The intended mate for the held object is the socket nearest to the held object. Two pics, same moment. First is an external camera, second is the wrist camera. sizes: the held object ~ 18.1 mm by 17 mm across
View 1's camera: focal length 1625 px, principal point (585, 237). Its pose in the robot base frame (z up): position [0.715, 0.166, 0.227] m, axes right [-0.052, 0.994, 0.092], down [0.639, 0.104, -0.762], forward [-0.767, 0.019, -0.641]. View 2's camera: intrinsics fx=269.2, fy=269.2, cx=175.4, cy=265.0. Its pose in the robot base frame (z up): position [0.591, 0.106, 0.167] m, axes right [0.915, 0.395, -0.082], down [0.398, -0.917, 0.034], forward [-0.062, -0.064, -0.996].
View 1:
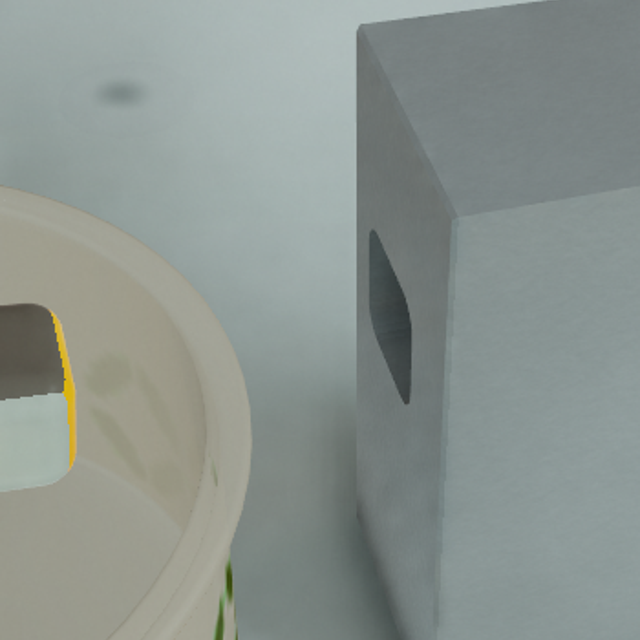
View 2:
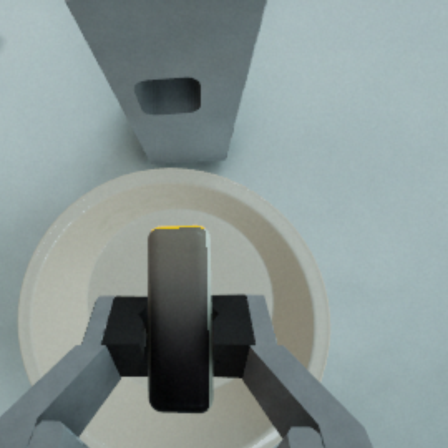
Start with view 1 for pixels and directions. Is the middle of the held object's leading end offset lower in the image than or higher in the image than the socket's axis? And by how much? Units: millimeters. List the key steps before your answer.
Leading end at (69, 389), socket at (389, 316)
Gap along the axis ≈ 39.8 mm
Pushed straight in, it lands at (395, 325)
Its miss has a component of 10.0 px down in the image
Scale that way ≈ 7.88 px/mm
Offset = 10.0 / 7.88 = 1.3 mm
Answer: 1.3 mm lower
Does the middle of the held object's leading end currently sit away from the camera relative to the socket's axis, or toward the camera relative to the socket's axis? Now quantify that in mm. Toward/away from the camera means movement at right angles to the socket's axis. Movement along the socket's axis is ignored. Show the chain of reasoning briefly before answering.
View 1: leading end at (69, 389), socket at (389, 316)
View 2: leading end at (179, 229), socket at (169, 98)
Let g be the gap along the axis, d the offset away from view 1's camera, and s the offset downward in view 1
s ≈ 1.3 mm
In view 1 it looks 38.4 mm out along the axis: 0.98 g + 0.21 d = 38.4
In view 2 it looks 2.5 mm across the axis (right is positive): -0.64 d + 0.77 s = 2.5
Solving: g = 39.7 mm, d = -2.3 mm
Answer: 2.3 mm toward
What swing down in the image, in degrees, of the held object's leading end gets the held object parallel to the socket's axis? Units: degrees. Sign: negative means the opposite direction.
-4
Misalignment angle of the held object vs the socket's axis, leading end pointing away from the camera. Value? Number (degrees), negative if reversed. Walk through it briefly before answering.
If it were straight, the held object would be seen about 89° from end-on
It's seen about 85° from end-on
Its tail end leans 89 - 85 = 4° toward the camera, so its leading end points away from the camera
Answer: 4
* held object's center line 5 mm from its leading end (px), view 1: (24, 394)
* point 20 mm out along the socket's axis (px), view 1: (232, 346)
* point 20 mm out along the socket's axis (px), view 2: (170, 164)
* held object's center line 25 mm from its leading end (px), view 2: (180, 311)
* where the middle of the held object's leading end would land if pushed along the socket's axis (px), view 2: (177, 96)
